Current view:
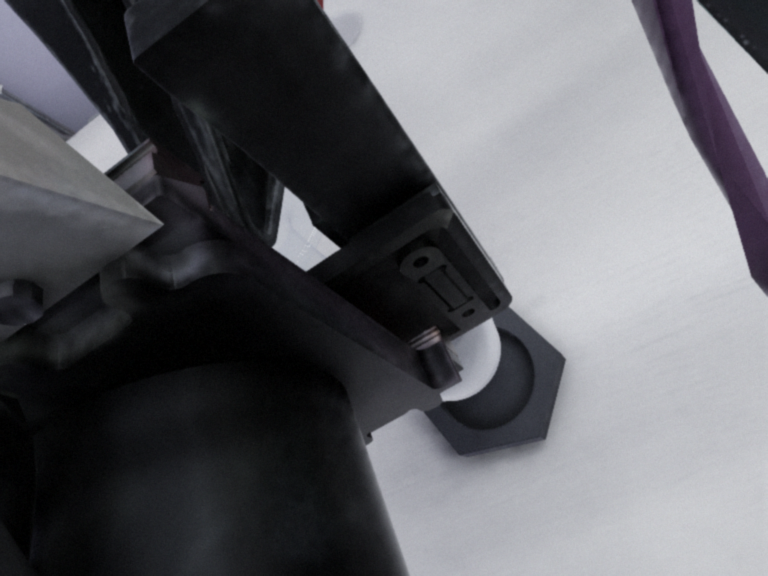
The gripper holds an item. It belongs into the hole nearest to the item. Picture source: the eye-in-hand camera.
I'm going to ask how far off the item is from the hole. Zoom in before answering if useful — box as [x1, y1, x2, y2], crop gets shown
[270, 196, 650, 576]
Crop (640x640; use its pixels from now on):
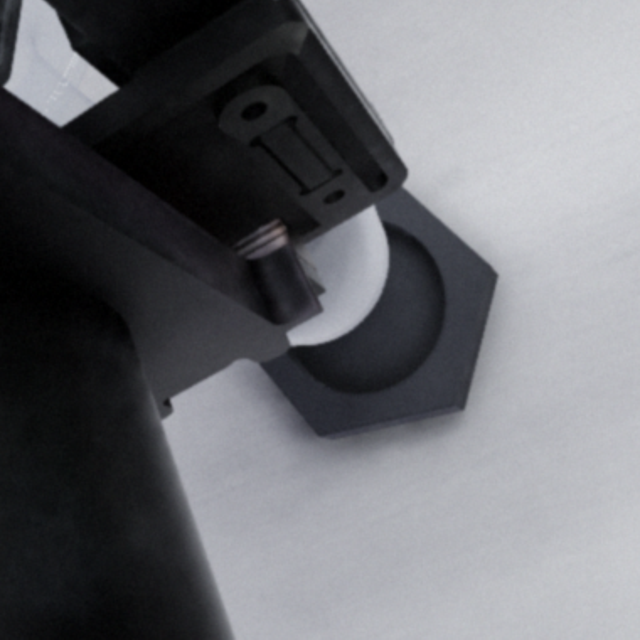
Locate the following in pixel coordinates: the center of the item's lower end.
(307, 261)
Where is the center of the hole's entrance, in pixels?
(356, 303)
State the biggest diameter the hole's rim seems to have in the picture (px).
176
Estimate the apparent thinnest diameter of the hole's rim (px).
168
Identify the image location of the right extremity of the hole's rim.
(445, 293)
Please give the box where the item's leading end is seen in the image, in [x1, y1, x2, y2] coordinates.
[232, 183, 389, 345]
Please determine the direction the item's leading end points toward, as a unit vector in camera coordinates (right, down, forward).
[0.46, 0.33, 0.82]
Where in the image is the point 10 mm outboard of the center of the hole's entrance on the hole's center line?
(347, 297)
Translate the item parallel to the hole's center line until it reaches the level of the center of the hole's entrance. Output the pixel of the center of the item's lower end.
(322, 271)
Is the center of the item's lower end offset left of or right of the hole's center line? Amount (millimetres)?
12.6 mm left
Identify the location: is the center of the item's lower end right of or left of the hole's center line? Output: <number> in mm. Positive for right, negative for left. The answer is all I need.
-12.6
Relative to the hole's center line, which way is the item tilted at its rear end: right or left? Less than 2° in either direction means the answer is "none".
none
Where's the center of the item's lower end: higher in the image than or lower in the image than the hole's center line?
higher
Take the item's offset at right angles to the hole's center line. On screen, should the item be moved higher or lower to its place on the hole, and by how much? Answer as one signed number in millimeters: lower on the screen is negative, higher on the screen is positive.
-13.8 mm
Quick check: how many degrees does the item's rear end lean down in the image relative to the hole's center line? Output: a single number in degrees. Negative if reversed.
0
